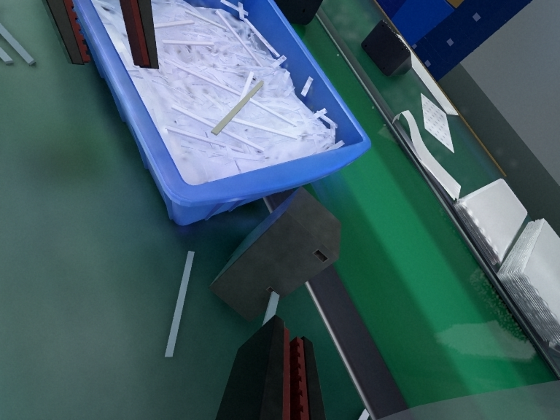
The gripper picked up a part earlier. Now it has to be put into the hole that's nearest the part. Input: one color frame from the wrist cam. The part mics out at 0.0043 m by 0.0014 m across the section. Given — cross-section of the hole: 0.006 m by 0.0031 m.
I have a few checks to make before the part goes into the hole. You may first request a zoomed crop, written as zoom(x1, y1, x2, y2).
zoom(230, 240, 330, 340)
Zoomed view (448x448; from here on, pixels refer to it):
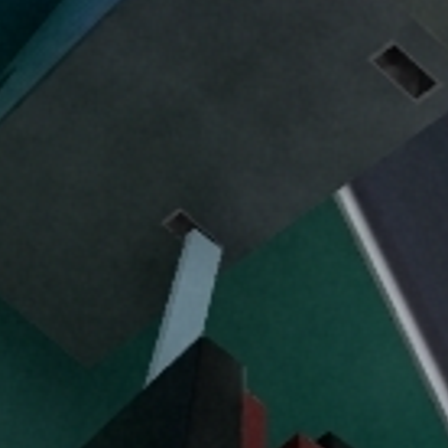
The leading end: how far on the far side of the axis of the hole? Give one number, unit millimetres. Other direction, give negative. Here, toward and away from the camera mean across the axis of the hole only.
0.0
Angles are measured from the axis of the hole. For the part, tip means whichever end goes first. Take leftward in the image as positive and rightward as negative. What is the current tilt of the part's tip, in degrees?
5°
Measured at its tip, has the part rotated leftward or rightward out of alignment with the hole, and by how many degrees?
Leftward, 5°
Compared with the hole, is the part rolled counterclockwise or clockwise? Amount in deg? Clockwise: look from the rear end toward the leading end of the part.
Unclear from this view: probably between 15 degrees clockwise and 14 degrees counterclockwise. A closer look or another angle would help.
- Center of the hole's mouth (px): [192, 234]
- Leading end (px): [204, 241]
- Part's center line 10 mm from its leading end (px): [186, 312]
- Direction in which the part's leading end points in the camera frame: [0.18, -0.44, 0.88]
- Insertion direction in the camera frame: [0.26, -0.40, 0.88]
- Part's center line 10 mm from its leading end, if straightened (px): [178, 308]
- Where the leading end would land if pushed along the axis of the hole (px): [205, 240]
